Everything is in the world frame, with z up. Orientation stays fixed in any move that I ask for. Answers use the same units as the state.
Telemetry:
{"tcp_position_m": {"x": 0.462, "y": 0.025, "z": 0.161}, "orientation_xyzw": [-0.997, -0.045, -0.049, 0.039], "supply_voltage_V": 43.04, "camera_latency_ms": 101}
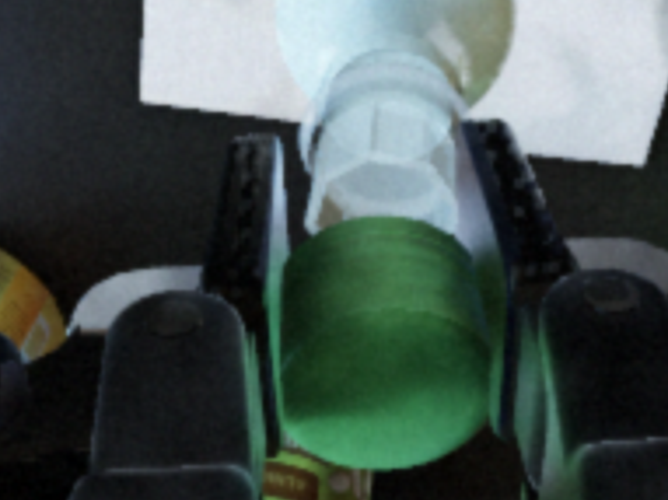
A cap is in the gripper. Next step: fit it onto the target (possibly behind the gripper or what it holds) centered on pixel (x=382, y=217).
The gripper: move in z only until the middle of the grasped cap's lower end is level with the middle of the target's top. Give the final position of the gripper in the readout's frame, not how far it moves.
{"x": 0.462, "y": 0.025, "z": 0.148}

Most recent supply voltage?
43.04 V

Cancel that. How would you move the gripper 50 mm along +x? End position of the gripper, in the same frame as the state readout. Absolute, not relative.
{"x": 0.512, "y": 0.025, "z": 0.161}
